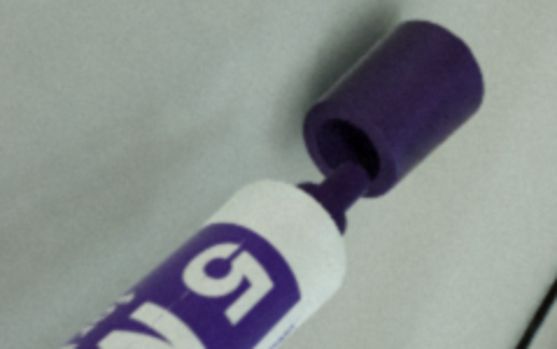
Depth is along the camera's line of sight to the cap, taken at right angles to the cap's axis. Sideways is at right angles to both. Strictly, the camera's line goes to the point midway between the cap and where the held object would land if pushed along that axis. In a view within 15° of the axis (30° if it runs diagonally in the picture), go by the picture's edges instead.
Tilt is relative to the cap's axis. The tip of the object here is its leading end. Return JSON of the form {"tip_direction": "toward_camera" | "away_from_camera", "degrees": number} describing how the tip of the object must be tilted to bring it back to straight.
{"tip_direction": "toward_camera", "degrees": 10}
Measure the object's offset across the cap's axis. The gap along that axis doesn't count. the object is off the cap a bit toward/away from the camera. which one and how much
toward, 8.9 mm
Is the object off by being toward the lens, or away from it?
Toward the lens, 8.9 mm.
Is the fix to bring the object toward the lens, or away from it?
Away from the lens, 8.9 mm.
